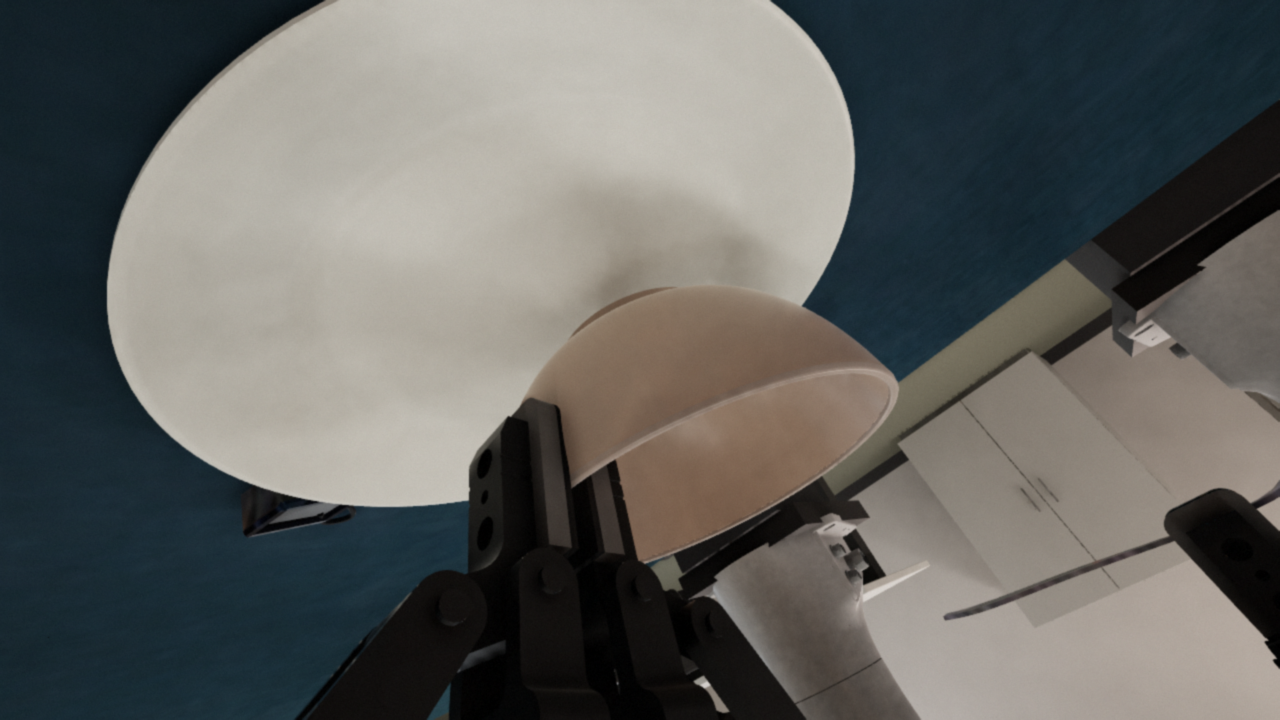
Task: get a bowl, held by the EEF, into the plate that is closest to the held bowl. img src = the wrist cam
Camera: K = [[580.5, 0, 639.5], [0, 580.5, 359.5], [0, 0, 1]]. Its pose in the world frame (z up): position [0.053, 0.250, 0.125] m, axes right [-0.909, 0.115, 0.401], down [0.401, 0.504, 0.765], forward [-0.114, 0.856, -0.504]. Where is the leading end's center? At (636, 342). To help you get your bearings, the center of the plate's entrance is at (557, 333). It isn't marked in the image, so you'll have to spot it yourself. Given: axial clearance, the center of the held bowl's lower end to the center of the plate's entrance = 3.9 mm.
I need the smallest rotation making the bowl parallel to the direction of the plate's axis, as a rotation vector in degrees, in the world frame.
[1, -2, 0]
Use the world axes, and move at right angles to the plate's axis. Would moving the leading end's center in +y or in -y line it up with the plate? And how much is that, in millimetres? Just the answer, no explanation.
-y, 17 mm
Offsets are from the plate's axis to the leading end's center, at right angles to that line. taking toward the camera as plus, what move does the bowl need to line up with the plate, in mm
+19 mm
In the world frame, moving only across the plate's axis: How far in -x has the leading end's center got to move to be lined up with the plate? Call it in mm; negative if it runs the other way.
-23
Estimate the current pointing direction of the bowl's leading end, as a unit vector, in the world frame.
[-0.03, -0.02, -1.00]
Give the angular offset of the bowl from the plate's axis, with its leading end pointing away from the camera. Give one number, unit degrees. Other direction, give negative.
-1.2
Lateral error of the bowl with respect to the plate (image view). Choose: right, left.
Right
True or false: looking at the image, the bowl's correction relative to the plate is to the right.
False
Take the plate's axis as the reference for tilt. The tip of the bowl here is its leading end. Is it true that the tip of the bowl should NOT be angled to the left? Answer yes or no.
no
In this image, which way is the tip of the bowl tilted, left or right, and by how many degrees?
Right, 1.8 degrees
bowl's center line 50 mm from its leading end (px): (699, 474)
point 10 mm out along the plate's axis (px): (568, 358)
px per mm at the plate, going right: 3.2
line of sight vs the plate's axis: 53.9°
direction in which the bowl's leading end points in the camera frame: [-0.38, -0.79, 0.49]
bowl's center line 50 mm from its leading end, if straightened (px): (704, 470)
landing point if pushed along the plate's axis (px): (632, 334)
